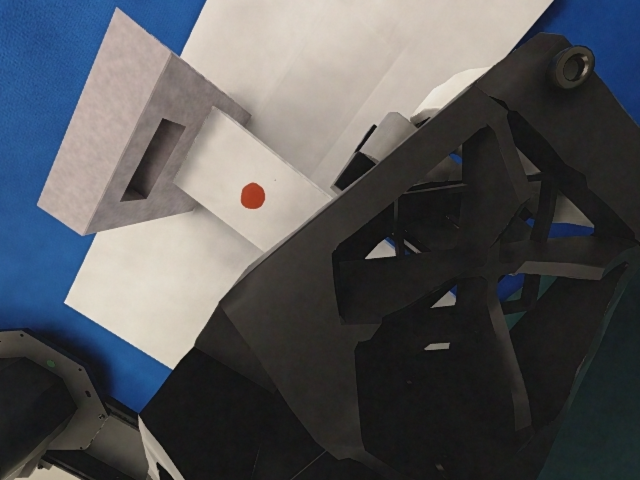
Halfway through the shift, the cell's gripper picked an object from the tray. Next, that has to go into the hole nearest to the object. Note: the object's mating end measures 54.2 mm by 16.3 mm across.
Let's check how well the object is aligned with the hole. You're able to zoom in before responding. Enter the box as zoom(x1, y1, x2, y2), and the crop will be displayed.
zoom(60, 0, 340, 280)
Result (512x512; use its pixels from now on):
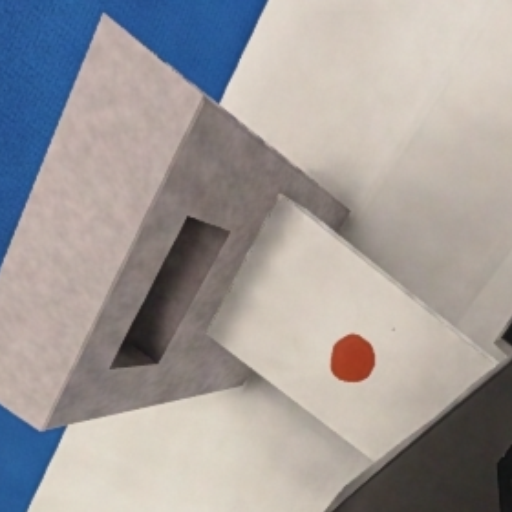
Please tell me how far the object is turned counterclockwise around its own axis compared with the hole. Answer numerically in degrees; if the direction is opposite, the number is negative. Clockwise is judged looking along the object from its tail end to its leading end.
1.0
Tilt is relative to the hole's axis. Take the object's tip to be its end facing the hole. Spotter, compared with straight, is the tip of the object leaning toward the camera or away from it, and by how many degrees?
Away from the camera, 3.6°
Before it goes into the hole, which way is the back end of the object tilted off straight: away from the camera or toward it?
The back end is tilted 3.6° toward the camera.
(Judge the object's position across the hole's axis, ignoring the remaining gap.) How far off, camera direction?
1.6 mm too far from the camera.
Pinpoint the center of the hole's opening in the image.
(171, 299)
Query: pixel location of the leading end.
(255, 270)
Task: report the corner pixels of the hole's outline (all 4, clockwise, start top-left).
(187, 215), (231, 231), (158, 364), (108, 369)
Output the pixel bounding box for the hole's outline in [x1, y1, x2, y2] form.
[108, 215, 231, 369]
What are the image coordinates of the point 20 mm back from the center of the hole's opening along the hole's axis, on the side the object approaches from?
(221, 336)
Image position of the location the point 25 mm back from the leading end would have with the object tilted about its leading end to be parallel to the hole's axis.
(314, 316)
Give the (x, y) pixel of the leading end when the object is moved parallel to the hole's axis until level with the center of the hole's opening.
(223, 244)
